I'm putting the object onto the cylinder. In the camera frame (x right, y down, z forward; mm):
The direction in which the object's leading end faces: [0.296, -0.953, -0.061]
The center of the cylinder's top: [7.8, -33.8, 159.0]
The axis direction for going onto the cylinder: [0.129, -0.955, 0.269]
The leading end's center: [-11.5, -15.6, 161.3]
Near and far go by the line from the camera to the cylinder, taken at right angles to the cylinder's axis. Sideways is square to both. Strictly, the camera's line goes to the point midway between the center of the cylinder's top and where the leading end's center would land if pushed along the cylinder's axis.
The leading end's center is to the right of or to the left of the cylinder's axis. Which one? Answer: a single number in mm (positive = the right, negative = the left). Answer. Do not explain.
-16.4

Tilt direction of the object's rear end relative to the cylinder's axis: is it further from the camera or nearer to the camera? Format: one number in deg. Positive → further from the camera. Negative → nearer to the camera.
19

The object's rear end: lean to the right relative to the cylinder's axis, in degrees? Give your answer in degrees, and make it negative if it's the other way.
-9

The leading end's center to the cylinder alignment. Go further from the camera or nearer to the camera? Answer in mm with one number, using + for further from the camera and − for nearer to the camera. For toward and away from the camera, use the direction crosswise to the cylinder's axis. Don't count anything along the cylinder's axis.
-8.3
